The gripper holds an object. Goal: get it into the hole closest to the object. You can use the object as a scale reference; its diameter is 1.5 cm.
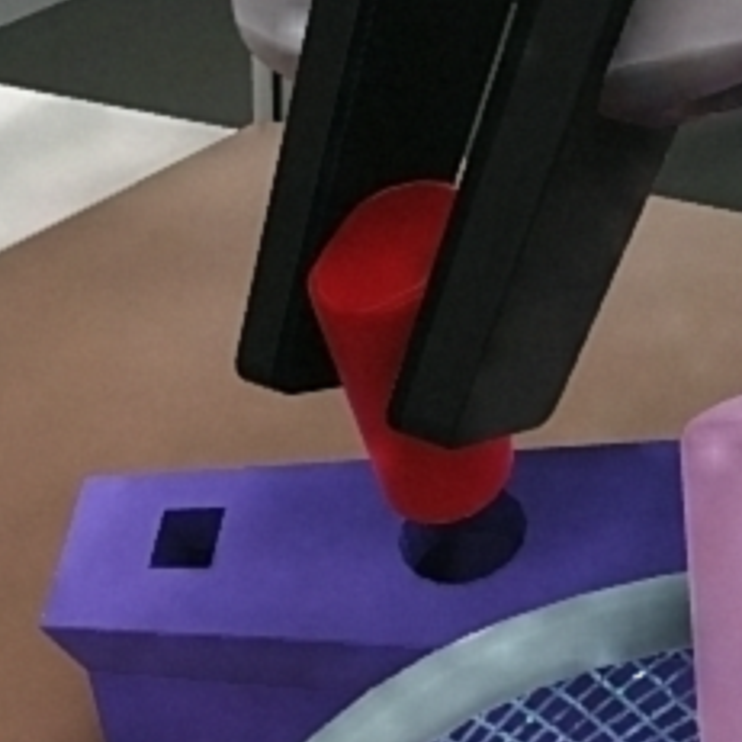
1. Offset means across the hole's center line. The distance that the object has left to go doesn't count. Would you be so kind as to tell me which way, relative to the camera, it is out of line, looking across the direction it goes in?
Toward the camera

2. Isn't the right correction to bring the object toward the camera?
No

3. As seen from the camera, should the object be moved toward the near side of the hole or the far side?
far

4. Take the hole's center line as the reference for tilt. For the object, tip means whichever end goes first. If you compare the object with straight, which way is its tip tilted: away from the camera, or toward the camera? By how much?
Away from the camera, 3 degrees

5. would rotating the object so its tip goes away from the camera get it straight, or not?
no

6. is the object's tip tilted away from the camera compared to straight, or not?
yes

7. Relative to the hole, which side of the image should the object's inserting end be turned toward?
Left

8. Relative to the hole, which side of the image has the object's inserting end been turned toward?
Right

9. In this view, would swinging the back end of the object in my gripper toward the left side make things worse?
Yes
